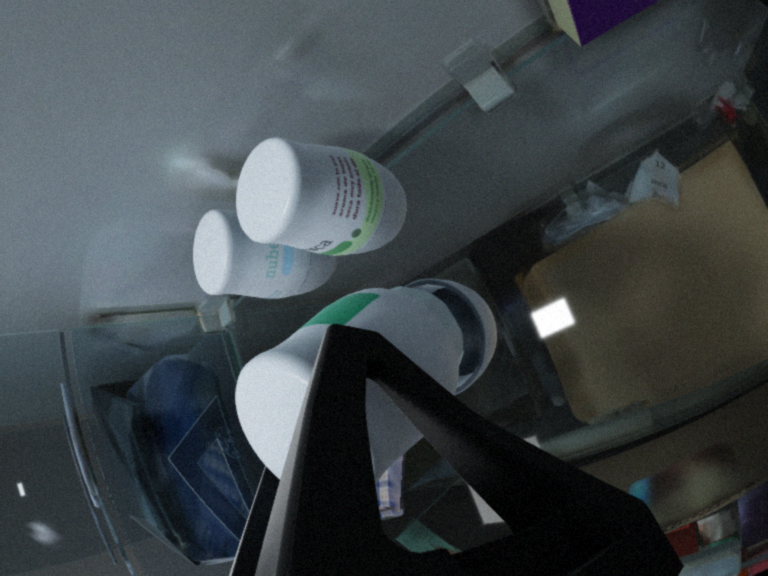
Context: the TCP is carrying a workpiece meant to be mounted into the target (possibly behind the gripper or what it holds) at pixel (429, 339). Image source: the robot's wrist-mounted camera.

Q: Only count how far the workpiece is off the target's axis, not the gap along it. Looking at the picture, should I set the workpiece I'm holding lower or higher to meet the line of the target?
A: lower
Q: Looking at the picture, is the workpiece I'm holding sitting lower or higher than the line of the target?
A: higher
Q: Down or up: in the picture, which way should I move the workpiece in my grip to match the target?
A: down
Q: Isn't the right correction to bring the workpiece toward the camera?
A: Yes
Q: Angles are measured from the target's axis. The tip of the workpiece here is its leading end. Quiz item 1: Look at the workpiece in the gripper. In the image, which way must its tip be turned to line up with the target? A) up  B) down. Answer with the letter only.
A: B
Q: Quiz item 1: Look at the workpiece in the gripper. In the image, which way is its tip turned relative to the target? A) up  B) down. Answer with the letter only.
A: A
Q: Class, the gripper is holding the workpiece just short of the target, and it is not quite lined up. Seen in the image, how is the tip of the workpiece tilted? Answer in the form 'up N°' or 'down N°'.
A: up 13°
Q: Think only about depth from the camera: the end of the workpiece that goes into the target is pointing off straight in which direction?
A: Away from the camera
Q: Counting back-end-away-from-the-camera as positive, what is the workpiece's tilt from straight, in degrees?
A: -5 degrees
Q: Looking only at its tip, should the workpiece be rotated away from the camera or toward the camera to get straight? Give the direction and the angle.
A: Toward the camera, 5°
